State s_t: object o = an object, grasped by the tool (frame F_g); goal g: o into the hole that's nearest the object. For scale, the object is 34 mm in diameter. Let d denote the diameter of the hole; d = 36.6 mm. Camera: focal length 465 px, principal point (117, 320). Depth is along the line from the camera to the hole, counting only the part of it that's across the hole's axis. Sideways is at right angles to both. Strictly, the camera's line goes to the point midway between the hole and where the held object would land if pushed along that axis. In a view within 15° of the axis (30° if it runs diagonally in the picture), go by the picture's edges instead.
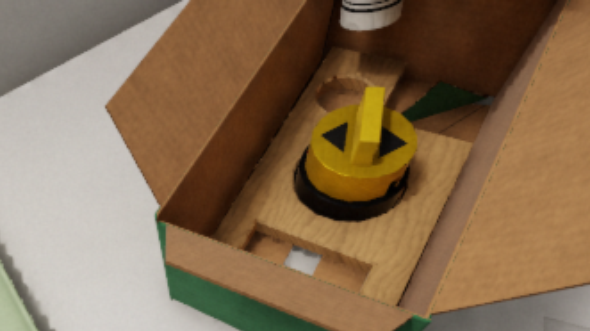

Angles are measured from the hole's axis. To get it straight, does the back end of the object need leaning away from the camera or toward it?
Toward the camera

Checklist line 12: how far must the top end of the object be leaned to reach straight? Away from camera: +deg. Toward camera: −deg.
-12°

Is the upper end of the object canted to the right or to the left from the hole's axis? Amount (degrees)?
9° left

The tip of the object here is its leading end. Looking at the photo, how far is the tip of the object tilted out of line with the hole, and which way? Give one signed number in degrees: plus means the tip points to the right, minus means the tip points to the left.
9°

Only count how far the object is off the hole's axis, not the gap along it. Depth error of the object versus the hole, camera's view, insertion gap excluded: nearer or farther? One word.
farther
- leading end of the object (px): (369, 18)
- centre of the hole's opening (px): (345, 94)
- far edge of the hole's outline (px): (351, 74)
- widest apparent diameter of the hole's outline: 61 px
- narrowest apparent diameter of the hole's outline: 40 px
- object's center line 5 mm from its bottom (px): (370, 9)
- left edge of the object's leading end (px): (340, 21)
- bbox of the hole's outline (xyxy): [315, 74, 376, 115]
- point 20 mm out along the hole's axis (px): (353, 69)
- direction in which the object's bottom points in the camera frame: [0.25, 0.61, 0.75]
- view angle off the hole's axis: 50°
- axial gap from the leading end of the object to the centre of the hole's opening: 41.3 mm
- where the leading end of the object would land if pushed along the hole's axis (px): (352, 75)
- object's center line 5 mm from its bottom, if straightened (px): (371, 10)
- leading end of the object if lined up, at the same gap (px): (362, 38)
